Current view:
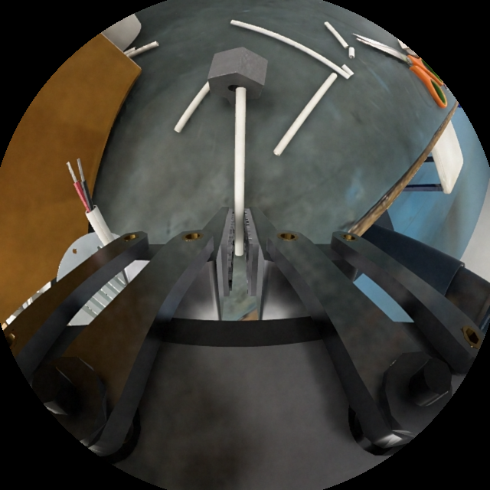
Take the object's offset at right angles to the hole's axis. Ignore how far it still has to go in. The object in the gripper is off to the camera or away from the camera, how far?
To the camera, 3 mm.

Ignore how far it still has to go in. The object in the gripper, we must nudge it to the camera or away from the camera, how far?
Away from the camera, 3 mm.

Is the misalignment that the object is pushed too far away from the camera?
No

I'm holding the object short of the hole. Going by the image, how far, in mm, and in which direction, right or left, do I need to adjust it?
3 mm, left

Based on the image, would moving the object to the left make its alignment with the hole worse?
No

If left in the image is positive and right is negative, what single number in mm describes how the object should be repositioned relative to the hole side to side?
+3 mm

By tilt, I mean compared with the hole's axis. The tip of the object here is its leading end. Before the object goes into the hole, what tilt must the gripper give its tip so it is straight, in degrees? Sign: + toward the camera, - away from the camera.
-7°

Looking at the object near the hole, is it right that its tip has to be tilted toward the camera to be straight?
No

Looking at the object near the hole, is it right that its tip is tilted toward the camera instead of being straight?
Yes

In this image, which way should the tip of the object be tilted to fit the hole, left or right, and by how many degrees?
Right, 8 degrees

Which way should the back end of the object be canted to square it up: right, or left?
It should be canted left.

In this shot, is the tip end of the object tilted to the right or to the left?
It's tilted to the left.
